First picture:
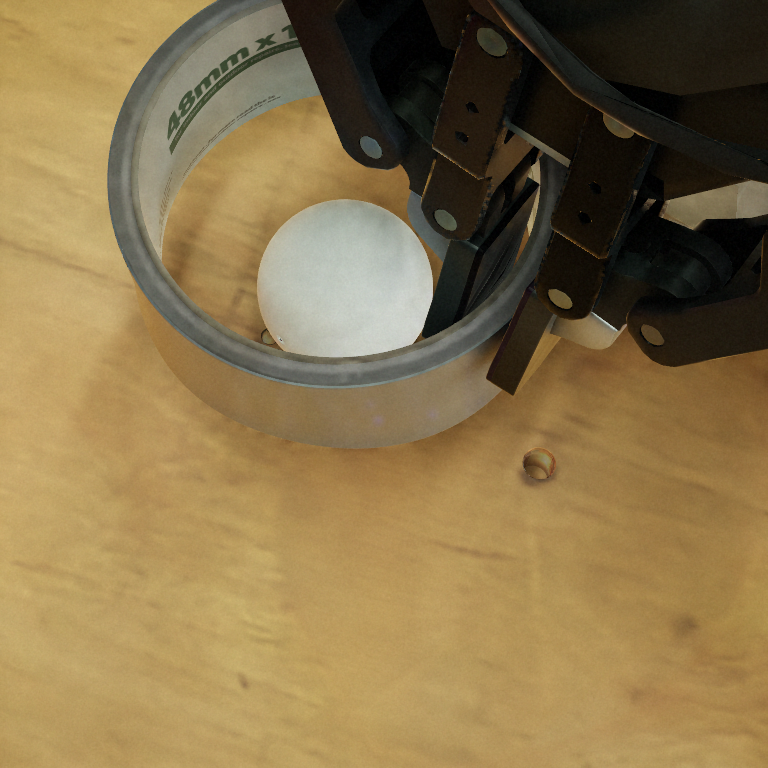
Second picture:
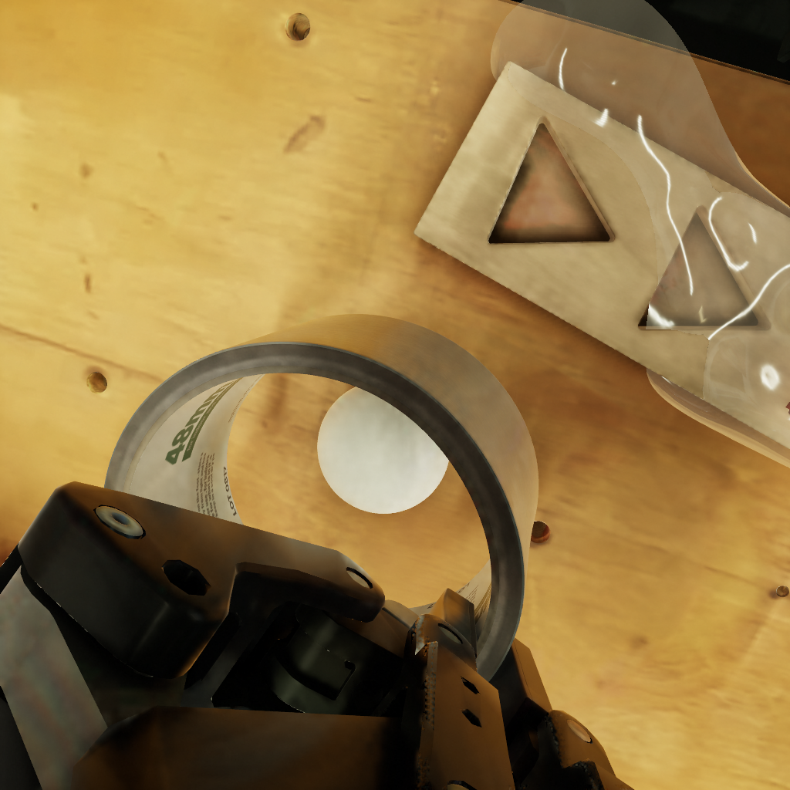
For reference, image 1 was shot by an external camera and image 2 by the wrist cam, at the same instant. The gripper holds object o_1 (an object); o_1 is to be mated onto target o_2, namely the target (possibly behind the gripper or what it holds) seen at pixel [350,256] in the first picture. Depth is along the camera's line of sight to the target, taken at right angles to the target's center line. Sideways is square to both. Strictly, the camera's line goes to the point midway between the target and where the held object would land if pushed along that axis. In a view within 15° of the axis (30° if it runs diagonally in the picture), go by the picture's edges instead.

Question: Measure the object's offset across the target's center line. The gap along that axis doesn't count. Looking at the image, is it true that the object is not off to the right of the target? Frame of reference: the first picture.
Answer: Yes
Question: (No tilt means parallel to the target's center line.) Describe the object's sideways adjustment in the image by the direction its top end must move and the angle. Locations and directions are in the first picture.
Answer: Right, 5.7°
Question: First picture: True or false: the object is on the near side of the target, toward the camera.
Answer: True
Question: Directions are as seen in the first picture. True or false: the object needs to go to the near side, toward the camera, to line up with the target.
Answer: False
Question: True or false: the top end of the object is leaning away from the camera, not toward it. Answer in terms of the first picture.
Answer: False
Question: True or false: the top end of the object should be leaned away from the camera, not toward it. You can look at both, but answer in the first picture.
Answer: True
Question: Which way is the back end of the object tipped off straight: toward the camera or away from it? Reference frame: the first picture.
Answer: The back end is tipped toward the camera.
